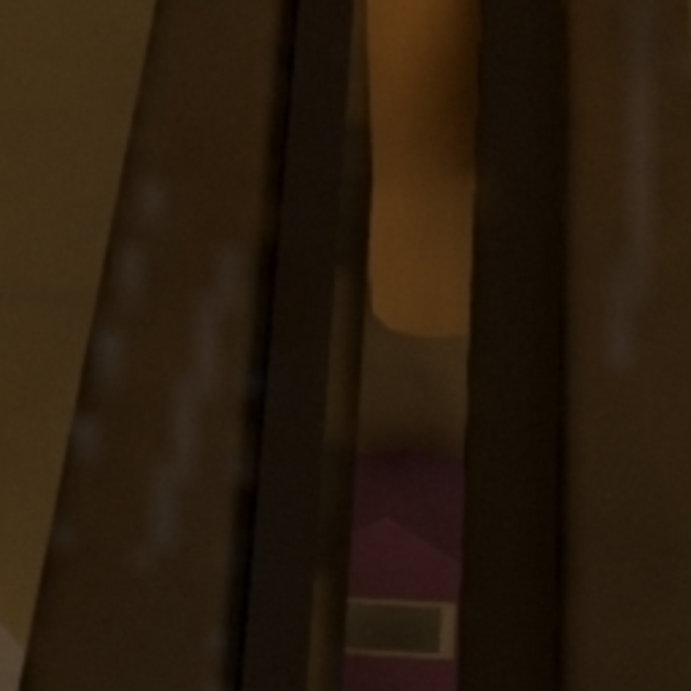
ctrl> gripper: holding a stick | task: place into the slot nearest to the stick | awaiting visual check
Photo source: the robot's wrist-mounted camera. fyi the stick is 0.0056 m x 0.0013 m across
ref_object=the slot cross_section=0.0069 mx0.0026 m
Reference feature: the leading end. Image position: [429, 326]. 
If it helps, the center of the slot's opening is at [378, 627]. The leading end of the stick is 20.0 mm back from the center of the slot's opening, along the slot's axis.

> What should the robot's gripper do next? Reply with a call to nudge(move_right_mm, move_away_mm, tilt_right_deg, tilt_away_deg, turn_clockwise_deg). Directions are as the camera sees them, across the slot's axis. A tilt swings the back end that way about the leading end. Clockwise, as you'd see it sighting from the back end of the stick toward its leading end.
nudge(-2.2, -7.8, 1, 5, 0)
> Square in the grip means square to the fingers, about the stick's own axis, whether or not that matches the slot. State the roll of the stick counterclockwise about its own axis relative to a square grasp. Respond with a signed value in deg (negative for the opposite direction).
-1
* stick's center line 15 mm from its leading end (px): [429, 192]
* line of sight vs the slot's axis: 22 deg
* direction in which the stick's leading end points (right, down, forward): [-0.01, 0.56, 0.83]
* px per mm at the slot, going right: 18.1
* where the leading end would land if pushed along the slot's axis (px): [421, 495]
